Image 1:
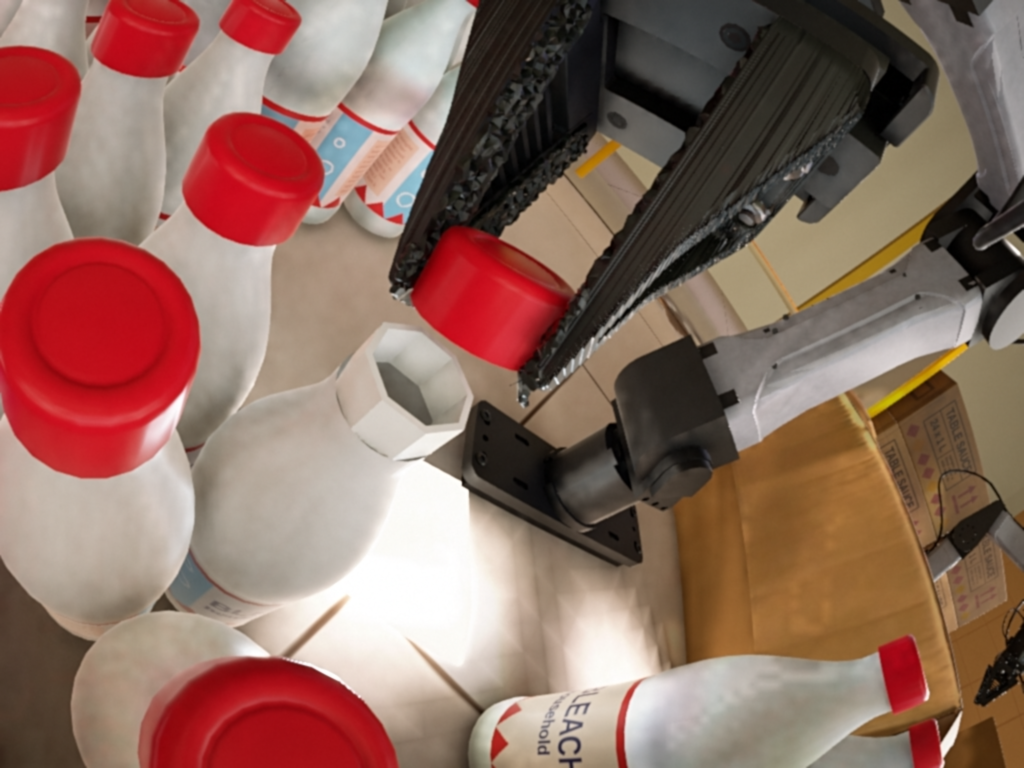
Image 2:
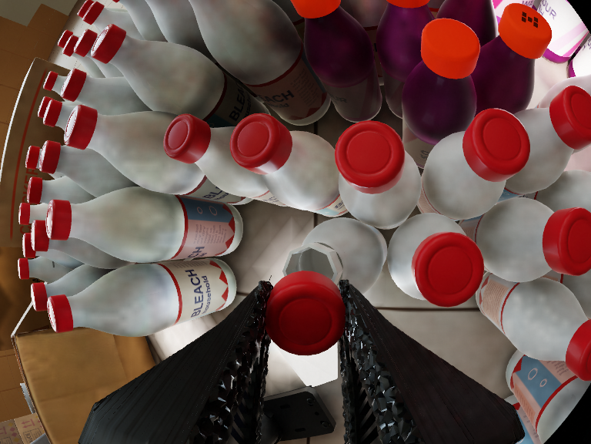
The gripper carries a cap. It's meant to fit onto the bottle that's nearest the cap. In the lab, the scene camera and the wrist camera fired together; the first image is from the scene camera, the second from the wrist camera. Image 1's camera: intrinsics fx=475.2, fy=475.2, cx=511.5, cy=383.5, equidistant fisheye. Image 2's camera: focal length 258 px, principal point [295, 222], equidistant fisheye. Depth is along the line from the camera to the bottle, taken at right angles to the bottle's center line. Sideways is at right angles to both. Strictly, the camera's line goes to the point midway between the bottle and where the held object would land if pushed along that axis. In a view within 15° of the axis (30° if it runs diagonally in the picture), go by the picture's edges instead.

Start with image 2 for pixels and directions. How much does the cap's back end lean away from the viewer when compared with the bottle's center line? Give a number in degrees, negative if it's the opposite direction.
-13

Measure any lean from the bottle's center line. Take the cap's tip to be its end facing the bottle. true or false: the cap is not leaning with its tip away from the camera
false

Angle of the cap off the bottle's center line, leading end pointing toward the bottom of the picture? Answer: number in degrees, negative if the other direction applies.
-16

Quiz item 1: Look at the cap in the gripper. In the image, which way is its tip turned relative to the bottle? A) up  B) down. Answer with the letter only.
A
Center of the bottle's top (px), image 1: [422, 375]
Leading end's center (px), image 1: [480, 325]
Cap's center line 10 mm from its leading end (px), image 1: [505, 281]
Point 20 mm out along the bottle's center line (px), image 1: [499, 309]
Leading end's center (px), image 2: [305, 307]
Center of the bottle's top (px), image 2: [309, 272]
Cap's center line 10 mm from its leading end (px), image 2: [305, 317]
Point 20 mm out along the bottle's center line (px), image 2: [289, 280]
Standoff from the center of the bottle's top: 8.5 mm
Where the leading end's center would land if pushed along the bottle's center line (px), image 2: [312, 301]
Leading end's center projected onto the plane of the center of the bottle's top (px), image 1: [451, 349]

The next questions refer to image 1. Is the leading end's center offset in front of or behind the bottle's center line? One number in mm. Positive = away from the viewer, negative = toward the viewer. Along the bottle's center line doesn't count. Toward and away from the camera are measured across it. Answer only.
12.5

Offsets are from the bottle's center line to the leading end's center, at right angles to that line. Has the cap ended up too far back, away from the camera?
Yes
